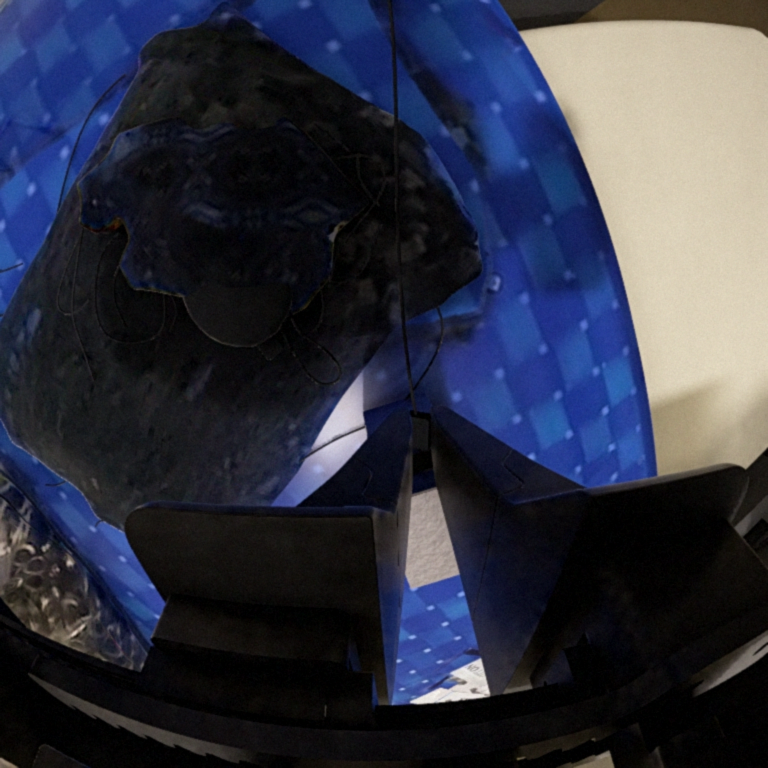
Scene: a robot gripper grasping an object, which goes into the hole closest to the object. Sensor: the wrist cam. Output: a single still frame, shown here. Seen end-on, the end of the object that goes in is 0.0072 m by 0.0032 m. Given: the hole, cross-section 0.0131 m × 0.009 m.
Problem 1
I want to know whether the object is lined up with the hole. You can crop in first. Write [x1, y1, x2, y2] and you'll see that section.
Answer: [350, 360, 520, 530]
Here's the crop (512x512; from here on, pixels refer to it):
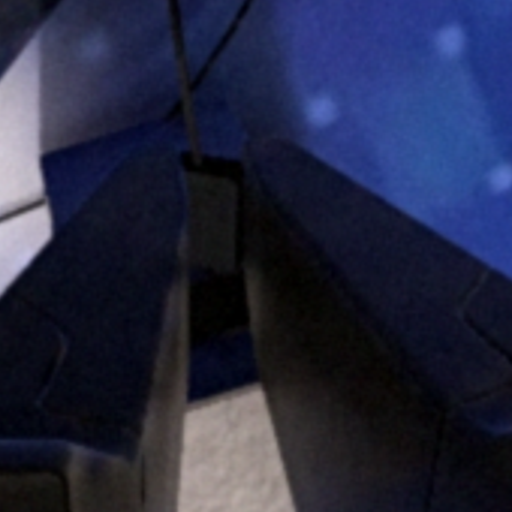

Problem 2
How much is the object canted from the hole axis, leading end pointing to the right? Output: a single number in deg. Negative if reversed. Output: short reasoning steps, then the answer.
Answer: Leading end at (206, 264)
20 mm back along its center line: (207, 74)
If it were straight, that would be at (156, 76)
The difference has a component of 50.2 px to the right
At about 11.49 px/mm, that's 50.2 / 11.49 = 4.4 mm
Its back end leans asin(4.4 / 20) = 13° that way, so its leading end points to the left
So: -13

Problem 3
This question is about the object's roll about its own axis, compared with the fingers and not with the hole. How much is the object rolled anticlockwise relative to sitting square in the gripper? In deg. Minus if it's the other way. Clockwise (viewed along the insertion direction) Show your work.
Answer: Across its leading end, its midline runs from (172, 256) to (241, 271)
Square in the fingers, that would run from (169, 266) to (243, 262)
So it's rolled about 26° clockwise
So: -26

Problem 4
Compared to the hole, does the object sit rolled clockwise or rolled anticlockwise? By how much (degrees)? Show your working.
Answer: Across its leading end, its midline runs from (172, 256) to (241, 271)
Matched to the hole, that would run from (170, 268) to (242, 259)
So it's rolled about 33° clockwise
So: Clockwise, 33 degrees

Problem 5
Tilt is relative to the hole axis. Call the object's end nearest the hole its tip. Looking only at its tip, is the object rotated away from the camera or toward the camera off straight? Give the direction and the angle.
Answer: Away from the camera, 4°

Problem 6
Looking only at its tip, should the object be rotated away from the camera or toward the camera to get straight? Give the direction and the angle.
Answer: Toward the camera, 4°

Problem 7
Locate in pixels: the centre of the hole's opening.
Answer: (215, 305)

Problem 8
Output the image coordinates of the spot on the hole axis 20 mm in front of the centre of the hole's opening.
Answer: (167, 124)

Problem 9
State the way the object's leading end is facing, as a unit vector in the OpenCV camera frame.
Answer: [0.04, 0.90, 0.43]

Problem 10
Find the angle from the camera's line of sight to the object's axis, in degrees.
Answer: 55 degrees

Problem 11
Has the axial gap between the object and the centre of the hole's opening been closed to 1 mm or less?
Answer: No

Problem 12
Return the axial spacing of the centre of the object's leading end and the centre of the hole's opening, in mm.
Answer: 4.7 mm

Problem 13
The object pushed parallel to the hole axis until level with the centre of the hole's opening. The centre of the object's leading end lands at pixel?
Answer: (217, 303)
